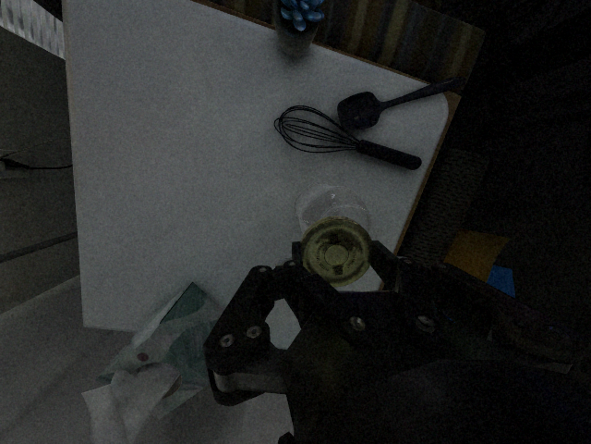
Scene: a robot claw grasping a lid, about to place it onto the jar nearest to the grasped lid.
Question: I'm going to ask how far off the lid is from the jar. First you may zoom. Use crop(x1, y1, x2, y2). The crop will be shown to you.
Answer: crop(210, 150, 400, 340)
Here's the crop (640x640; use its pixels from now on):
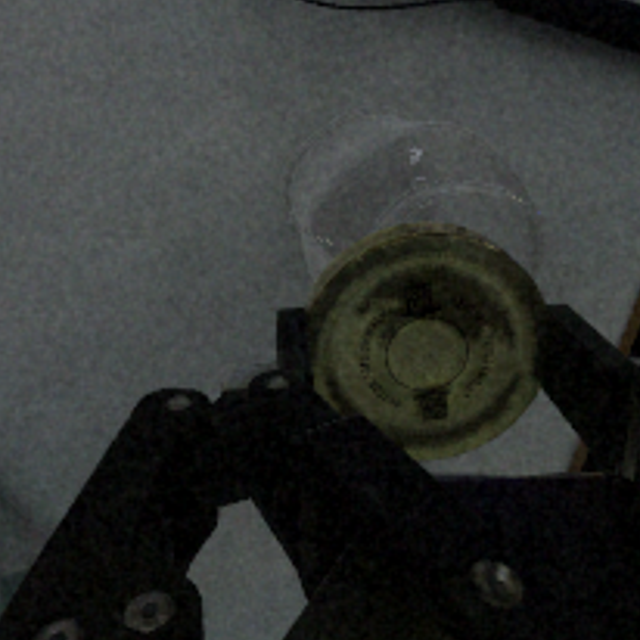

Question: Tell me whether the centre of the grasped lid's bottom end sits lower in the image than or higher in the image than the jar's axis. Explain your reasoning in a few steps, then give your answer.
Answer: Leading end at (417, 336), jar at (467, 285)
Gap along the axis ≈ 15.7 mm
Pushed straight on, it lands at (402, 315)
Its miss has a component of 28.4 px toward the bottom of the picture
Scale that way ≈ 3.15 px/mm
Offset = 28.4 / 3.15 = 9.0 mm
Answer: Lower
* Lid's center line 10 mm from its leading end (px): (425, 353)
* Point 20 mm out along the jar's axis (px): (494, 310)
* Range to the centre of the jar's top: 18.9 cm
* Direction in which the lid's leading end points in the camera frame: [-0.01, -0.29, 0.96]
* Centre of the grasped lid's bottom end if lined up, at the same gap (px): (488, 304)
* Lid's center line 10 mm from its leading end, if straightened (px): (428, 352)
